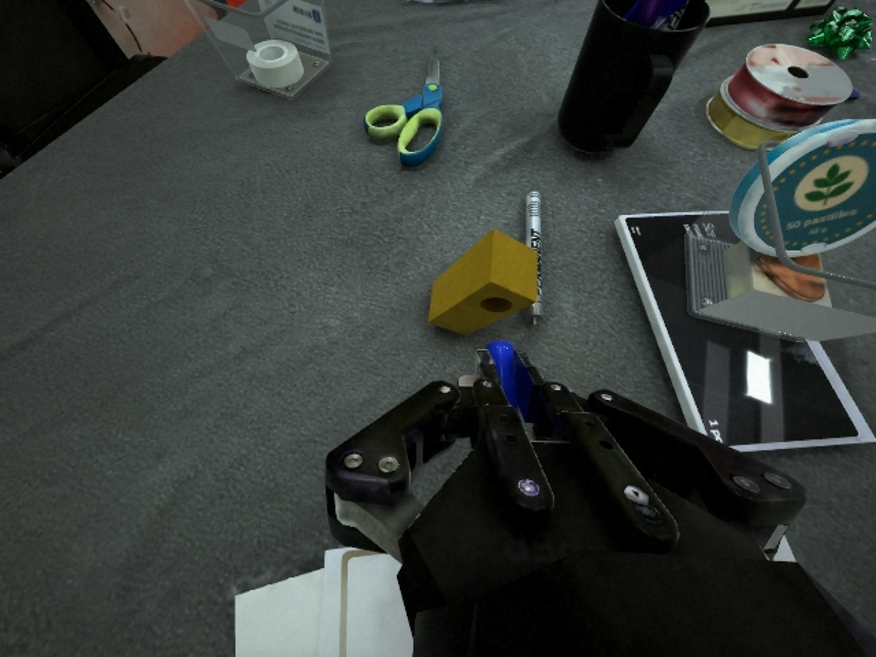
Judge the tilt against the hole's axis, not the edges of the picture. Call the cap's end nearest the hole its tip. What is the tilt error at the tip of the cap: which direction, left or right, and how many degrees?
Left, 6°
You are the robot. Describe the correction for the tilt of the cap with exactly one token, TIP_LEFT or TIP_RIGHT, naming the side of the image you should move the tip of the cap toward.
TIP_RIGHT
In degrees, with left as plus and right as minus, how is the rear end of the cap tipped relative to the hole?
-6°
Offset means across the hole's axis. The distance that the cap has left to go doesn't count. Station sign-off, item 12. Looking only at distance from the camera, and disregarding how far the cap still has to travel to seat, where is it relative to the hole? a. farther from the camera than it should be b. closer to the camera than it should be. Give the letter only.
a
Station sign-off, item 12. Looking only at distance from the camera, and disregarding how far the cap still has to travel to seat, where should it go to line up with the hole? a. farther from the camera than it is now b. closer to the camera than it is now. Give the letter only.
b
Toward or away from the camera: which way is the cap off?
Away from the camera
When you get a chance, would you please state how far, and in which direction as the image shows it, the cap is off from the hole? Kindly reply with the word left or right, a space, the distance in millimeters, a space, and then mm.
right 3.1 mm
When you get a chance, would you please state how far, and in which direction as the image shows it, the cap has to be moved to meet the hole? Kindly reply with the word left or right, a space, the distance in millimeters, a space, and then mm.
left 3.1 mm
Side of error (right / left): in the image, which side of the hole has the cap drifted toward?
Right
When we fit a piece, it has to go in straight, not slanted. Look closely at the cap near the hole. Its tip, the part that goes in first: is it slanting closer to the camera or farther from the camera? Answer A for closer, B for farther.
B
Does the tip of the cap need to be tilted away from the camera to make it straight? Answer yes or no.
no
